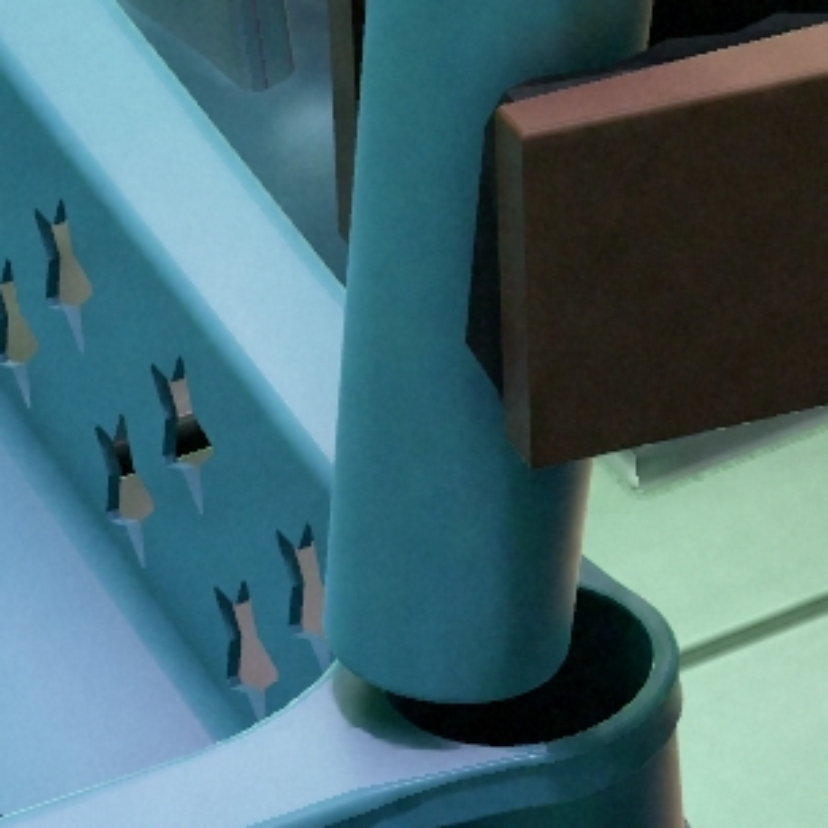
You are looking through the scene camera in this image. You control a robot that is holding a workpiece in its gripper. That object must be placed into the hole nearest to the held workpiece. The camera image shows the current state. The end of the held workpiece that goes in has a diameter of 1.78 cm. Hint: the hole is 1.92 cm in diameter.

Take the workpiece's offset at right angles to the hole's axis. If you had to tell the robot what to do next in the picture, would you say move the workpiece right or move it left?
I'd say move it right.
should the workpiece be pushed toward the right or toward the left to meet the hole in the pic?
toward the right
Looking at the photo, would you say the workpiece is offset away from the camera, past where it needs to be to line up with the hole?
No
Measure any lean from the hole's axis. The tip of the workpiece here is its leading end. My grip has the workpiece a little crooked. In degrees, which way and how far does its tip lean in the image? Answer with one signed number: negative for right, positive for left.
10°
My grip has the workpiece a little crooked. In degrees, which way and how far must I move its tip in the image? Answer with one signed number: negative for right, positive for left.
-10°
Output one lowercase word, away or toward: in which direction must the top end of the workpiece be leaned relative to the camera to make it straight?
toward
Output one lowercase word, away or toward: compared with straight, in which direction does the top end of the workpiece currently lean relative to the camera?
away
